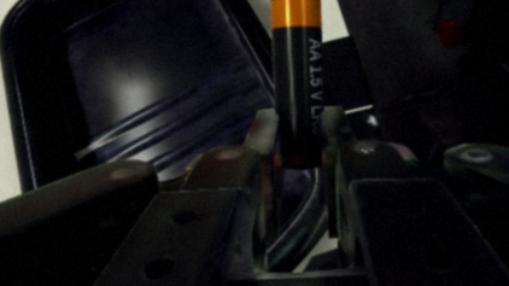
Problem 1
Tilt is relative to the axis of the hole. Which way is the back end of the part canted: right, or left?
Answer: It's canted right.
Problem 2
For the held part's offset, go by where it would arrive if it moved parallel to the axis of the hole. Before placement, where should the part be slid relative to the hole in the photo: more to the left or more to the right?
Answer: It should be slid more to the right.
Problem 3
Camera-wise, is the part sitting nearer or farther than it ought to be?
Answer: farther
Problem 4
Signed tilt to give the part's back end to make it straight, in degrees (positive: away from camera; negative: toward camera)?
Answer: -2°
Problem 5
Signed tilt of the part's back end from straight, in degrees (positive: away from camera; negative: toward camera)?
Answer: +2°
